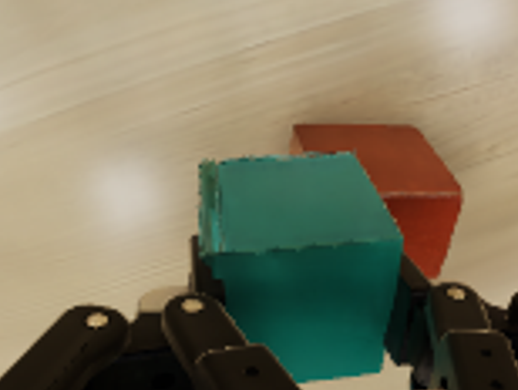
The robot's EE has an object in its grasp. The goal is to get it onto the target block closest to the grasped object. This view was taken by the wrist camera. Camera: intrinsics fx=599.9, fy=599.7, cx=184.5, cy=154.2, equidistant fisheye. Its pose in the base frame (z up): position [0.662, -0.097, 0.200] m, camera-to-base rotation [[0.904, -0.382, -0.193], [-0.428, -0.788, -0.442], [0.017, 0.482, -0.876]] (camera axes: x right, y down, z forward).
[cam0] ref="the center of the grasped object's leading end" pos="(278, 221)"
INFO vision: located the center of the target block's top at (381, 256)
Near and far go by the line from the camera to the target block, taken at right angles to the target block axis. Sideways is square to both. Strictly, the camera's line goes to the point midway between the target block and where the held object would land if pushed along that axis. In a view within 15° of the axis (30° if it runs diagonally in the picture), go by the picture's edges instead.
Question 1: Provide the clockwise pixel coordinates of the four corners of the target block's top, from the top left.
(319, 193), (467, 192), (430, 307), (297, 314)
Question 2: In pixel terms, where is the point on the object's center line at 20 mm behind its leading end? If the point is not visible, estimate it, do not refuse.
(289, 259)
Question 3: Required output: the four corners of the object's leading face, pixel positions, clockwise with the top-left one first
(199, 158), (354, 147), (346, 275), (208, 287)
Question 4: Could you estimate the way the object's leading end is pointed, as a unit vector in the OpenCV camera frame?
[-0.02, -0.42, 0.91]
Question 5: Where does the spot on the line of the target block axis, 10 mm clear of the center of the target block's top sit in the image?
(389, 276)
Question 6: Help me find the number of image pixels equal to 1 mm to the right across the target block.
3.0
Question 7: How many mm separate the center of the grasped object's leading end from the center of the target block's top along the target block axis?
3 mm
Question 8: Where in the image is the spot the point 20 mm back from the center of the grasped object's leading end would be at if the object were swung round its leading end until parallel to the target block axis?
(289, 263)
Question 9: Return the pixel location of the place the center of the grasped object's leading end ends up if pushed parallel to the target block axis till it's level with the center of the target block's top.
(277, 215)
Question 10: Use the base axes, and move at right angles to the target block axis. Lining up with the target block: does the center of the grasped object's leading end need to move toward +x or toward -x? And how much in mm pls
26 mm +x
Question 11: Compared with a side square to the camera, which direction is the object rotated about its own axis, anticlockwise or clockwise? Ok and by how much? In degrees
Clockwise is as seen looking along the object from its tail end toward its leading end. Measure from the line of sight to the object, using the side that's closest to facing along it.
14 degrees clockwise
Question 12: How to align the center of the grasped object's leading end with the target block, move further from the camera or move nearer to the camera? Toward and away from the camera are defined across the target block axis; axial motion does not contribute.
Further
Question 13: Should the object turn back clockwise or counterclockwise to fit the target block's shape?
clockwise
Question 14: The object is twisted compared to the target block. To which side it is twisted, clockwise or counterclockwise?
Counterclockwise
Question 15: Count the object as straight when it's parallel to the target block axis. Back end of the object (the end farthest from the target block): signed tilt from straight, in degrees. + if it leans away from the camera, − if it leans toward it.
-4°
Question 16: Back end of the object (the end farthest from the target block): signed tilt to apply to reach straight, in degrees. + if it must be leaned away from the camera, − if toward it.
4°
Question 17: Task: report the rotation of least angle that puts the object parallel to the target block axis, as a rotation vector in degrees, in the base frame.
[4, -2, 0]
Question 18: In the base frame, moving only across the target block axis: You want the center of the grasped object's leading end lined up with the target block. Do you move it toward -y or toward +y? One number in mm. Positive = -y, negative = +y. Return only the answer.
32
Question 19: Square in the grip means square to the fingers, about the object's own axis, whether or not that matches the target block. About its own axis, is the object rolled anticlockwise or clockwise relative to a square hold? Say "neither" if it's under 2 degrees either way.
Anticlockwise
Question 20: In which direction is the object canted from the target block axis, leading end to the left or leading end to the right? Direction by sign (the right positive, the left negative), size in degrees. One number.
-2
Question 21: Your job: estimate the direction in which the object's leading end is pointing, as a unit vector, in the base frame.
[-0.03, -0.07, -1.00]
